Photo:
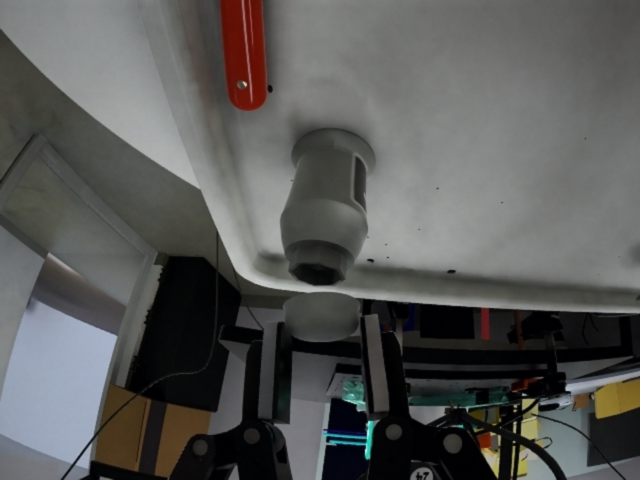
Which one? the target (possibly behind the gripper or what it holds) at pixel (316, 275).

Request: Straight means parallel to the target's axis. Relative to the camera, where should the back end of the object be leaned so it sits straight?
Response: Away from the camera
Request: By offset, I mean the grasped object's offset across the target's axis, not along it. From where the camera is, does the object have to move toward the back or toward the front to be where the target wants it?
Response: back
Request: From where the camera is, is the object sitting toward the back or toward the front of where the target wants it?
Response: front
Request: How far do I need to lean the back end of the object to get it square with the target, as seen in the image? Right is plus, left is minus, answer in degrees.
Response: -8°
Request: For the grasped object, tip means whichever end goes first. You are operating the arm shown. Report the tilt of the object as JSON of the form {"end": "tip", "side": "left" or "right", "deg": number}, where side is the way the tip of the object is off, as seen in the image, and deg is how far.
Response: {"end": "tip", "side": "left", "deg": 8}
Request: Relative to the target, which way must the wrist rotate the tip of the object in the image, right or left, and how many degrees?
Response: Right, 8 degrees
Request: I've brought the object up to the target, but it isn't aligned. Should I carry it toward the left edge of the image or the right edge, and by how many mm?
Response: The left edge, 3.7 mm
